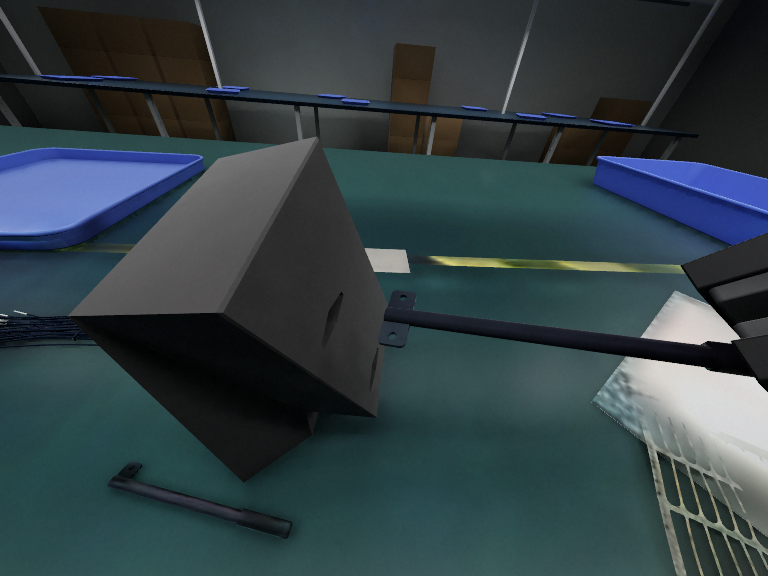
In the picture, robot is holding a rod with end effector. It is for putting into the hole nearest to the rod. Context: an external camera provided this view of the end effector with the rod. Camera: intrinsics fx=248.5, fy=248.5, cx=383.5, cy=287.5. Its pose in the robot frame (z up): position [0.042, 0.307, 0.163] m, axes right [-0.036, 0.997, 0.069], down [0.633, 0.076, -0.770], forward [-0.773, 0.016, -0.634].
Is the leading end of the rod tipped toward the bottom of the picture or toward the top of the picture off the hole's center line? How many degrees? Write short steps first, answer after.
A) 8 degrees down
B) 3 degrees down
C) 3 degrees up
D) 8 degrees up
Leading end at x=385, y=314
50 mm back along its center line: x=597, y=342
If it were straight, that would be at x=594, y=311
The difference has a component of 31.2 px toward the bottom of the picture
At about 4.46 px/mm, that's 31.2 / 4.46 = 7.0 mm
Its rear end leans asin(7.0 / 50) = 8° that way, so its leading end points toward the top of the picture
Final answer: D
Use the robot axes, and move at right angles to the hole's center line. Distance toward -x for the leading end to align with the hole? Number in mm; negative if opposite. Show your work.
Move toward the bottom of the picture ≈ 0.4 mm, along [0.71, 0.09, -0.69]
Move away from the viewer ≈ 3.9 mm, along [-0.69, 0.28, -0.67]
x: 0.4 × 0.71 + 3.9 × -0.69 = -2.4 mm
Final answer: +2.4
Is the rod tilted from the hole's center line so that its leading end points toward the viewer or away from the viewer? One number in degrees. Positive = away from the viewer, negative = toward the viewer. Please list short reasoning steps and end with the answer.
If it were straight, the rod would be seen about 75° from end-on
It's seen about 74° from end-on
Its rear end leans 75 - 74 = 1° toward the viewer, so its leading end points away from the viewer
Final answer: +1
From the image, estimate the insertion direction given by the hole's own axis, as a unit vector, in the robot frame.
[-0.14, -0.96, -0.26]
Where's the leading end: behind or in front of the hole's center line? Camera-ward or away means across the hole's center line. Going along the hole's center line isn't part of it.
in front
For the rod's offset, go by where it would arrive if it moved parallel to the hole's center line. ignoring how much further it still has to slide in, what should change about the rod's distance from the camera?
make it farther
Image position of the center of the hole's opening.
x=332, y=316
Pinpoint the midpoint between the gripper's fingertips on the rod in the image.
x=753, y=348
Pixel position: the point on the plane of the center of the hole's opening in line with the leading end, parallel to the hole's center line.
x=327, y=315
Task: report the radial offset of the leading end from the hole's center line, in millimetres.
3.9
